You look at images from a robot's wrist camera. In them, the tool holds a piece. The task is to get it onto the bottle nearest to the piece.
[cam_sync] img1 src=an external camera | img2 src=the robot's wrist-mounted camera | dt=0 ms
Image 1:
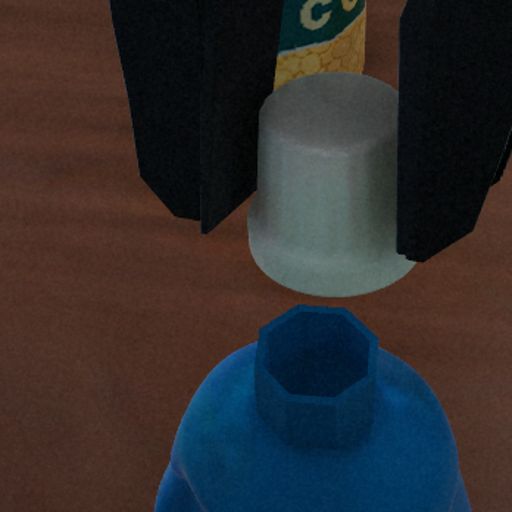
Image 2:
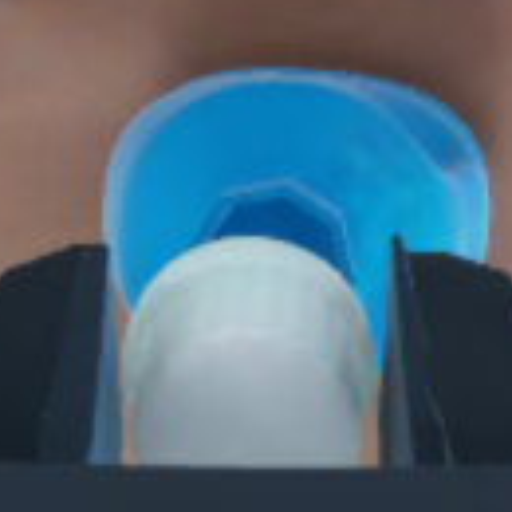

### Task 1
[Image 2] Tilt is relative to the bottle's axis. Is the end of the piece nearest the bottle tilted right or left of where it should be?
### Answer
left
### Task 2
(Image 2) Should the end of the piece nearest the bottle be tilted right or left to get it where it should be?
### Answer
right
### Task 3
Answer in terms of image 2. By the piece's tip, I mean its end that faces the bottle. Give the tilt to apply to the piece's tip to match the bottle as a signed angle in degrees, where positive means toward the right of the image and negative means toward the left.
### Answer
+3°
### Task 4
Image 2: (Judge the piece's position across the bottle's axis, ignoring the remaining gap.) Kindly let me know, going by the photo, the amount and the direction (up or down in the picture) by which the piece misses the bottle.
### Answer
Down, 6.2 mm
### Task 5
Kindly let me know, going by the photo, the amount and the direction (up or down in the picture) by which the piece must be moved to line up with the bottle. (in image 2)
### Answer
Up, 6.2 mm
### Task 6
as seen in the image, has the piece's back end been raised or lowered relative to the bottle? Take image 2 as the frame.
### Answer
it's been lowered.
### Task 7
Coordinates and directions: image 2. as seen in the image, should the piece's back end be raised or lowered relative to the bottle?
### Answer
it should be raised.
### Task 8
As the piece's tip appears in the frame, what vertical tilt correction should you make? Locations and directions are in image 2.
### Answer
Tip tilted down
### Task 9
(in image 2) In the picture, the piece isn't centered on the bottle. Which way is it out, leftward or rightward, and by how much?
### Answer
Leftward, 1.1 mm
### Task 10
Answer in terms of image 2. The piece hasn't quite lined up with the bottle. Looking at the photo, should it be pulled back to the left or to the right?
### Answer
It should be pulled back to the right.
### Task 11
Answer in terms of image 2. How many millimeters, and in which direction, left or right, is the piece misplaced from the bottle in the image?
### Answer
1.1 mm, left
